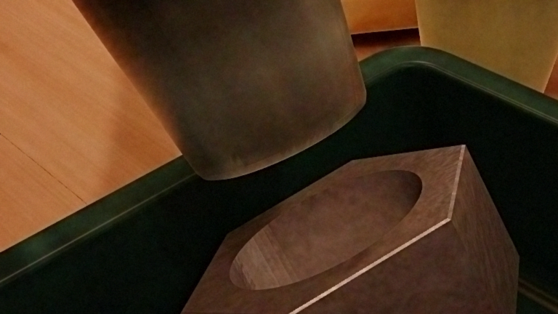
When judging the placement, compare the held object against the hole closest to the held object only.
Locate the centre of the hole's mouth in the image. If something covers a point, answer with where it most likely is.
[324, 226]

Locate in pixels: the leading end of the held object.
[284, 139]

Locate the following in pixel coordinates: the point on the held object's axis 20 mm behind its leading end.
[255, 79]

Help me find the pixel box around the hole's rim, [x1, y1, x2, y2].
[229, 170, 421, 289]

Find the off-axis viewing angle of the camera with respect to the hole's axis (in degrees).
70

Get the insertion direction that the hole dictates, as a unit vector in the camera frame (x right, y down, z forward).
[0.46, 0.85, 0.27]

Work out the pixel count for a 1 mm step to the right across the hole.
3.2

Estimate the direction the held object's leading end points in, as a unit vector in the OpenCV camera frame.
[0.43, 0.88, 0.22]

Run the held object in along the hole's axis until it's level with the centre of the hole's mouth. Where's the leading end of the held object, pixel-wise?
[331, 226]

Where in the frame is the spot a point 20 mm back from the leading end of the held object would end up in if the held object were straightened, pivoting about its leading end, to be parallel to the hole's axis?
[253, 81]

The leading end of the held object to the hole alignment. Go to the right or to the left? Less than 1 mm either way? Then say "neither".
Left

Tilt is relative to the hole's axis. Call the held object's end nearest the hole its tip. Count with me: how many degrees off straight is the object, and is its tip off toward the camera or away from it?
3 degrees, toward the camera.

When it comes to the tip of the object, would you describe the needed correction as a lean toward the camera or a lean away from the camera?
Away

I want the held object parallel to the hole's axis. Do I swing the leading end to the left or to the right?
Right
